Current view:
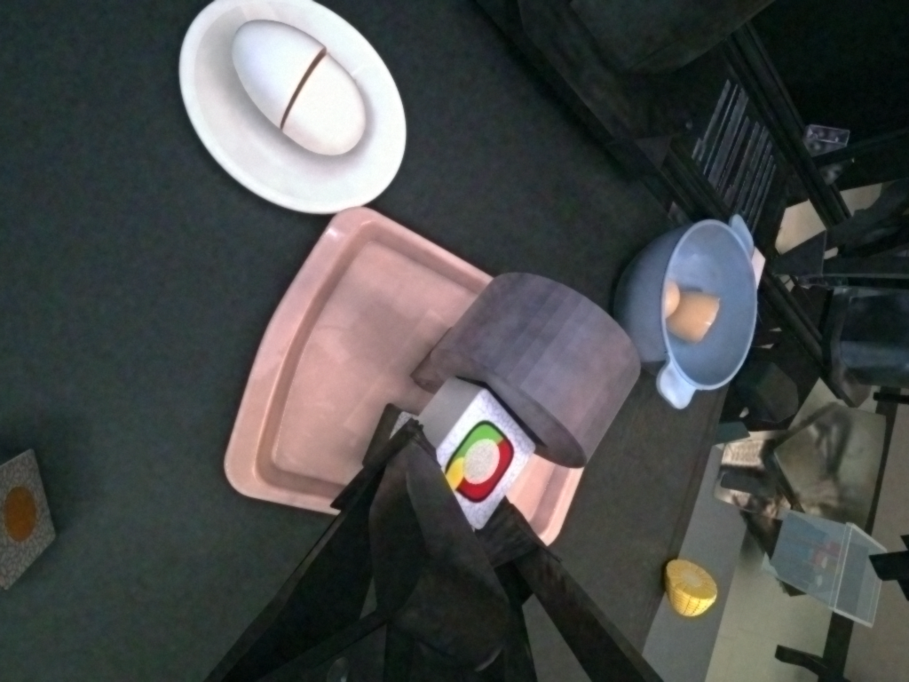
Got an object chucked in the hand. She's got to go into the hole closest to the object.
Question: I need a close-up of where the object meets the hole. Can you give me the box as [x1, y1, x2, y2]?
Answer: [400, 320, 580, 500]
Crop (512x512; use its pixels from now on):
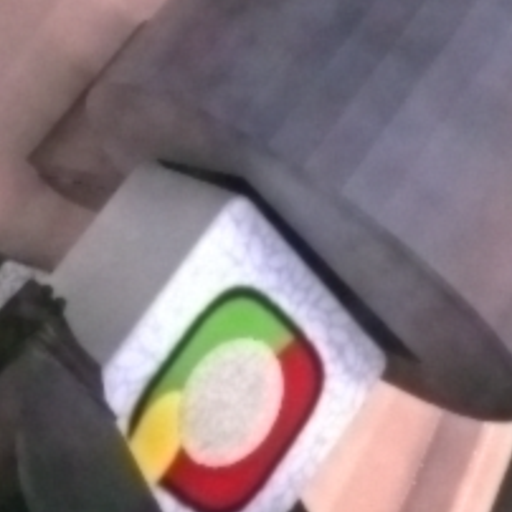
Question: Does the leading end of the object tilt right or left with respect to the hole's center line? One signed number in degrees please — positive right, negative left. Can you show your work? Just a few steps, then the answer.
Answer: Leading end at [269, 256]
20 mm back along its center line: [178, 380]
If it were straight, that would be at [178, 380]
The difference has a component of 0.2 px left
At about 8.01 px/mm, that's 0.2 / 8.01 = 0.0 mm
Its back end leans asin(0.0 / 20) = 0° that way
Answer: 0
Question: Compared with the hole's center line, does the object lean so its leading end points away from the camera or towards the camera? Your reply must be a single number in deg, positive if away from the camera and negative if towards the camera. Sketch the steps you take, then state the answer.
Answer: If it were straight, the object would be seen about 77° from end-on
It's seen about 77° from end-on
Its back end leans 77 - 77 = 0°
Answer: 0
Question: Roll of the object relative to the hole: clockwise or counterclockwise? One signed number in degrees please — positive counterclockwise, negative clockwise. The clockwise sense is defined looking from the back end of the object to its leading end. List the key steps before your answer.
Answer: Across its leading end, its midline runs from [189, 170] to [339, 332]
Matched to the hole, that would run from [179, 167] to [350, 337]
So it's rolled about 7° clockwise
Answer: -7
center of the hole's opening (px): [287, 259]
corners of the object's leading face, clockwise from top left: [144, 154], [241, 188], [393, 358], [290, 309]
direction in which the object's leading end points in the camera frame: [0.61, -0.74, 0.29]
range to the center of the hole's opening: 14.7 cm
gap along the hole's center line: 1.1 mm
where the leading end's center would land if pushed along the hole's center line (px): [273, 249]
